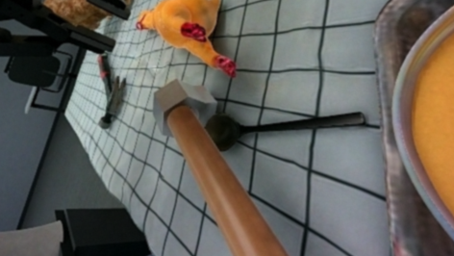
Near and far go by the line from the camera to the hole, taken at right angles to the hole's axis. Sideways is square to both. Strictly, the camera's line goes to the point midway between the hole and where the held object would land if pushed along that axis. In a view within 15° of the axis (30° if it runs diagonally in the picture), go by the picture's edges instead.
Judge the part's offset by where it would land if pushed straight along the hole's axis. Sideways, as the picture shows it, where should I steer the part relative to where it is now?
Further right

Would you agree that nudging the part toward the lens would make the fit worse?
Yes

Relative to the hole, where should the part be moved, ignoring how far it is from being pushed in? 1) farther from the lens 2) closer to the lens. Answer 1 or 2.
1
